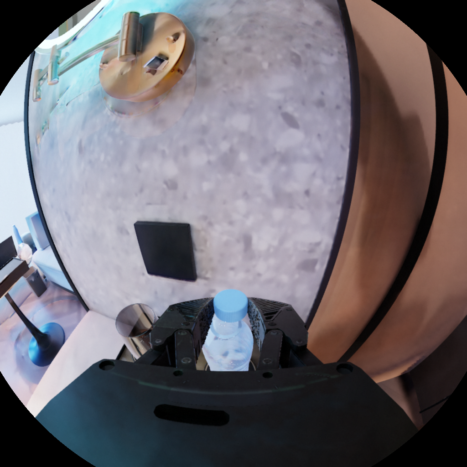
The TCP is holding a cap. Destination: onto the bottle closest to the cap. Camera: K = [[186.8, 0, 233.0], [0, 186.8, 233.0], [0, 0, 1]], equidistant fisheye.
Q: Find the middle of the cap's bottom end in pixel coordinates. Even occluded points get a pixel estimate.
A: (230, 310)
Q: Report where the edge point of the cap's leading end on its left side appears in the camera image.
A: (214, 310)
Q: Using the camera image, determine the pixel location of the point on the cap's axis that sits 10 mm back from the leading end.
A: (230, 302)
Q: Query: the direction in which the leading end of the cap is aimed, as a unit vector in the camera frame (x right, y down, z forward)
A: [0.02, 0.92, 0.40]
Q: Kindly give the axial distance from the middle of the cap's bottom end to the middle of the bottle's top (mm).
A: 14.5 mm
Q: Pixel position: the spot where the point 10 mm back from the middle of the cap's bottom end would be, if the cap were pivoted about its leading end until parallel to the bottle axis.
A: (230, 303)
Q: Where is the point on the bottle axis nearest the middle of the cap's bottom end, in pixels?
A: (224, 310)
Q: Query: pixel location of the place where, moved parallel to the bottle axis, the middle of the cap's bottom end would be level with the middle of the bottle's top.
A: (231, 319)
